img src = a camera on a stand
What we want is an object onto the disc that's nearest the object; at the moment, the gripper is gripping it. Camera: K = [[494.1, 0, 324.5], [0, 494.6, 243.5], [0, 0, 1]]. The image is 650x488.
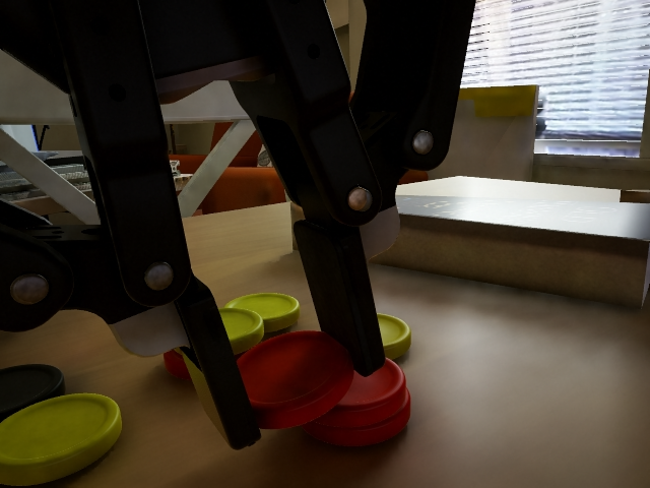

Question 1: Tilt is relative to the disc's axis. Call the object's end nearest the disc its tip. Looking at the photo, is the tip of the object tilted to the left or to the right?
To the right.
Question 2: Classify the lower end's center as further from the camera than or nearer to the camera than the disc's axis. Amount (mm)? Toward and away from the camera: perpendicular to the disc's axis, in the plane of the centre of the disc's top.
nearer, 10 mm
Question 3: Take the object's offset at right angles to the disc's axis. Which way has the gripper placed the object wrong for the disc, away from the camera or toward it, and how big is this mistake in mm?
Toward the camera, 10 mm.
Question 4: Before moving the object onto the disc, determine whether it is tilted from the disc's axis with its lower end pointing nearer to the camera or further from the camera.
further
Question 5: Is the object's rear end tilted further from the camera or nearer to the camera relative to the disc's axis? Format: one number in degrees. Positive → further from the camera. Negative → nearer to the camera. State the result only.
-7
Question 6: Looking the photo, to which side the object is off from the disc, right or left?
Left
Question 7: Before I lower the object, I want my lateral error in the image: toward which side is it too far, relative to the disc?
The left.
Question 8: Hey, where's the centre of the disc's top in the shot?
(346, 375)
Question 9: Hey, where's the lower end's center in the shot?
(292, 384)
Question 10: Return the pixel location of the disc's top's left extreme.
(287, 378)
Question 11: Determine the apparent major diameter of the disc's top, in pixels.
117 px
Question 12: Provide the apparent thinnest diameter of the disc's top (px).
60 px
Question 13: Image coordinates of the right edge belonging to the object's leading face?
(354, 370)
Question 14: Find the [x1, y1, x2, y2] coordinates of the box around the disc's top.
[288, 348, 405, 408]
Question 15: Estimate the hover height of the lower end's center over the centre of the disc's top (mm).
4 mm
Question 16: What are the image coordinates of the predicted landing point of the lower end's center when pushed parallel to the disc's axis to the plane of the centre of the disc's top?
(293, 399)
